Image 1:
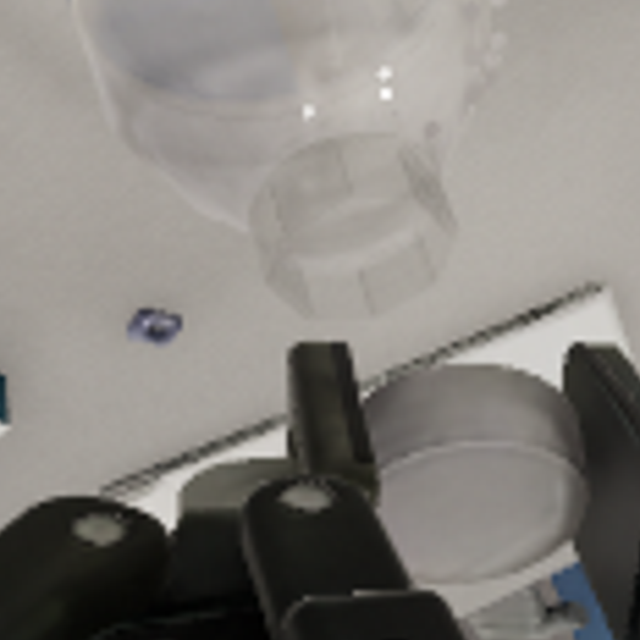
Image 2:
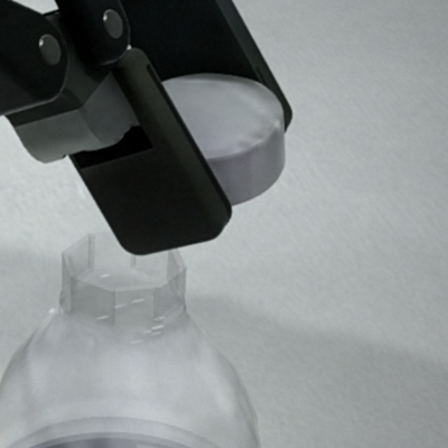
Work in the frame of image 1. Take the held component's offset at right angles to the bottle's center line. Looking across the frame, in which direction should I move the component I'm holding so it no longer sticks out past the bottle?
To the left.
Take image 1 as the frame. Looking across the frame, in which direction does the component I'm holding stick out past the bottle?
To the right.
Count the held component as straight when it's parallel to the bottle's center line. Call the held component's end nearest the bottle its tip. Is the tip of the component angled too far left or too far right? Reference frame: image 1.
Too far right
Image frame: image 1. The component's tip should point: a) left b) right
a
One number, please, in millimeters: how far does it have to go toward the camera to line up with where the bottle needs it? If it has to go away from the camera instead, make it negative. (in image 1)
+15 mm
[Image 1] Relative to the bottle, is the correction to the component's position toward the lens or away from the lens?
Toward the lens
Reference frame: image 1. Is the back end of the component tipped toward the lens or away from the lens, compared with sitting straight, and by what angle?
Toward the lens, 6°
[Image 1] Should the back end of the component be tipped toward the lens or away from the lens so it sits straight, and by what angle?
Away from the lens, 6°
